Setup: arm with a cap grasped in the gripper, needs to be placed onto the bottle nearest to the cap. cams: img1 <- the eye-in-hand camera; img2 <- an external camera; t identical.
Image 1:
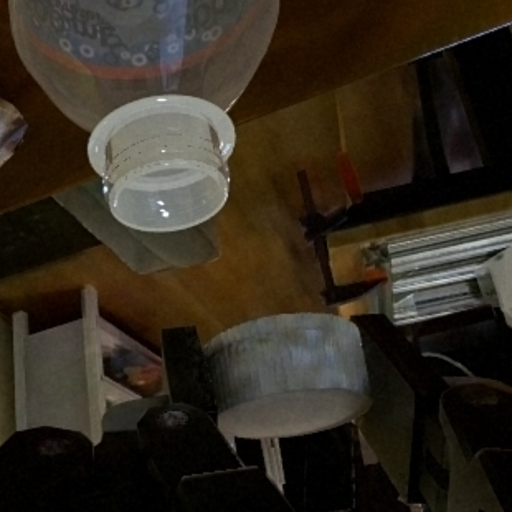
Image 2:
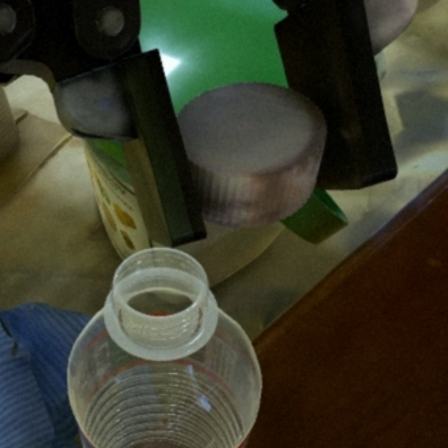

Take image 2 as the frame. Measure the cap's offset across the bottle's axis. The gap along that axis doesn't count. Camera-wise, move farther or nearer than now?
Nearer

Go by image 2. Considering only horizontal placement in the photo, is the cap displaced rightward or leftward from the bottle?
It's displaced rightward.
